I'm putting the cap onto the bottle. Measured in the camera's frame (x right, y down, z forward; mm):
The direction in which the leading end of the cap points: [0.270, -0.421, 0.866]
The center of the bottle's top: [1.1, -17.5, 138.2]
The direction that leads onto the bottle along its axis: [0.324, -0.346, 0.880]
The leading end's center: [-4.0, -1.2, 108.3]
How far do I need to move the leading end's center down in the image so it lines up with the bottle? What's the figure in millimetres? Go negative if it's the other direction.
-4.3
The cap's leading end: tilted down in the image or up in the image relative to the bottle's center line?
Up
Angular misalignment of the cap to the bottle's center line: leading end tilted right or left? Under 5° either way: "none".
none
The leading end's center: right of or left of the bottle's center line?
Right
